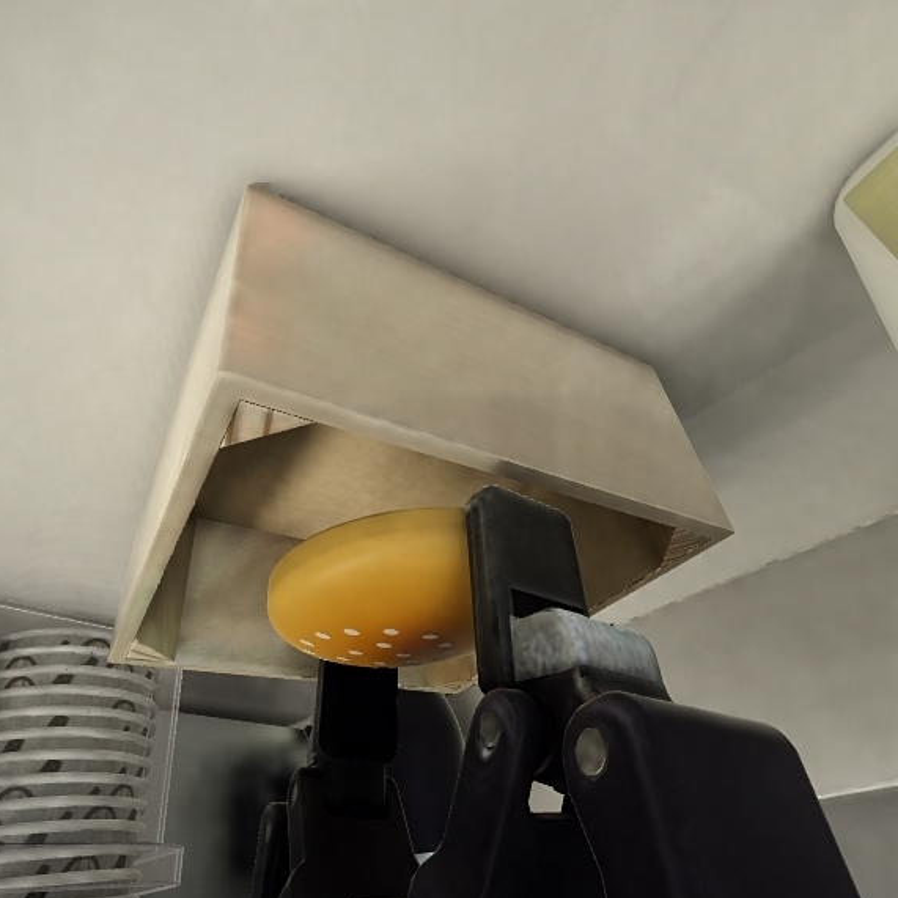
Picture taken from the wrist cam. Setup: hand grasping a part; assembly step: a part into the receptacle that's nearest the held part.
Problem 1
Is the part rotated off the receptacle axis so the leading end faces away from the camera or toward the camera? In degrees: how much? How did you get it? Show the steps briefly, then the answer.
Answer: Leading end at [412, 574]
10 mm back along its center line: [417, 614]
If it were straight, that would be at [417, 612]
The difference has a component of 1.4 px away from the camera
At about 1.81 px/mm, that's 1.4 / 1.81 = 0.8 mm
Its tail end leans asin(0.8 / 10) = 5° that way, so its leading end points toward the camera
So: 5 degrees toward

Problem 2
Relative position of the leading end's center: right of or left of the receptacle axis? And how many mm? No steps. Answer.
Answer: 6.5 mm right

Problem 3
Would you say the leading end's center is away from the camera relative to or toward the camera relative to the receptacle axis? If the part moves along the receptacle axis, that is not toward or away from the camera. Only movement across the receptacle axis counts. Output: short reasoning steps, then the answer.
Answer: Leading end at [412, 574], receptacle at [390, 604]
Gap along the axis ≈ 6.0 mm
Pushed straight in, it lands at [409, 553]
Its miss has a component of 48.4 px toward the camera
Scale that way ≈ 1.75 px/mm
Offset = 48.4 / 1.75 = 27.7 mm
So: Toward
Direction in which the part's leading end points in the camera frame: [-0.10, -0.85, 0.51]
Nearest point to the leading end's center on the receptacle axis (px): [392, 624]
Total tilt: 4 degrees
